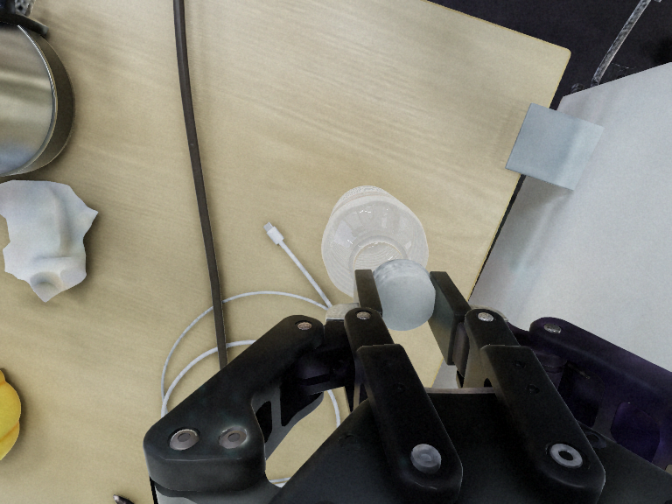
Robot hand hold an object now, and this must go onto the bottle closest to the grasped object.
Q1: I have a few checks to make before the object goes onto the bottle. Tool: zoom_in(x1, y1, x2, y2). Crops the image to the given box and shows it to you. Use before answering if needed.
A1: zoom_in(300, 200, 450, 350)
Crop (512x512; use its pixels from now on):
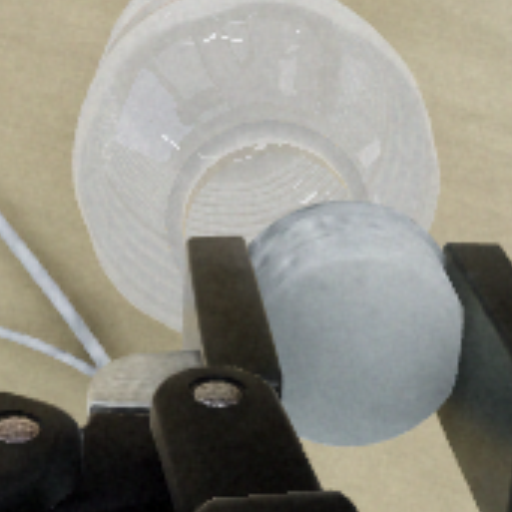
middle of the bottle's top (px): (269, 227)
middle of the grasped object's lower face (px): (338, 306)
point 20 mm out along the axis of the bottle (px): (279, 265)
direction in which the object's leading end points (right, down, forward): [-0.03, -0.36, 0.93]
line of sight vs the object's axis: 28°
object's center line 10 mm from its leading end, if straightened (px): (348, 332)
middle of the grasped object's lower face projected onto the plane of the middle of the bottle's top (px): (313, 240)

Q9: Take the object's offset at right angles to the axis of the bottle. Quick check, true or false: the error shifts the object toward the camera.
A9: False

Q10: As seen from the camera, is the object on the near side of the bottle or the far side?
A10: far

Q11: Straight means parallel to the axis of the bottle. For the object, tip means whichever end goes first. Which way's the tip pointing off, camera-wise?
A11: Toward the camera.
